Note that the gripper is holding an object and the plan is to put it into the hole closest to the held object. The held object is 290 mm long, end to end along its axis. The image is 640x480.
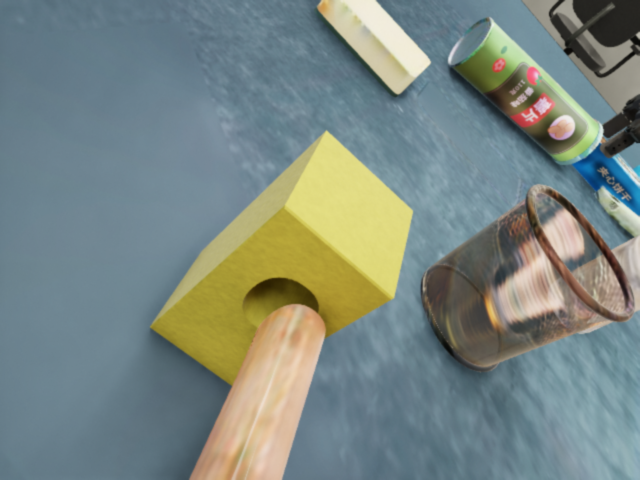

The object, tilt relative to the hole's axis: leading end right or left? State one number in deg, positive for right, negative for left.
-1
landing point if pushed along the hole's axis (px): [294, 323]
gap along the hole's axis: 4.3 mm
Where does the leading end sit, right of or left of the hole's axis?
right
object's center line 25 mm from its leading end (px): [273, 379]
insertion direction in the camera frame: [0.26, -0.61, 0.75]
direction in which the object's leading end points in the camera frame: [0.17, -0.45, 0.88]
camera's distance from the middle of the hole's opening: 19.0 cm
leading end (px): [290, 331]
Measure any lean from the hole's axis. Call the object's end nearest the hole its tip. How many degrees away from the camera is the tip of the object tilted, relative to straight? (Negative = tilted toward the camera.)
13°
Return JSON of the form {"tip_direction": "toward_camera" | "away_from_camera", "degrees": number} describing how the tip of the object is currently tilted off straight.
{"tip_direction": "away_from_camera", "degrees": 13}
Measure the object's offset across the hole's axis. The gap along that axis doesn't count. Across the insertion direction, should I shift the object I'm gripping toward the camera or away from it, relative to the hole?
I should shift it toward the camera.
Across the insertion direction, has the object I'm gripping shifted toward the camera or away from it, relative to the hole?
It has shifted away from the camera.
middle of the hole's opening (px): [279, 308]
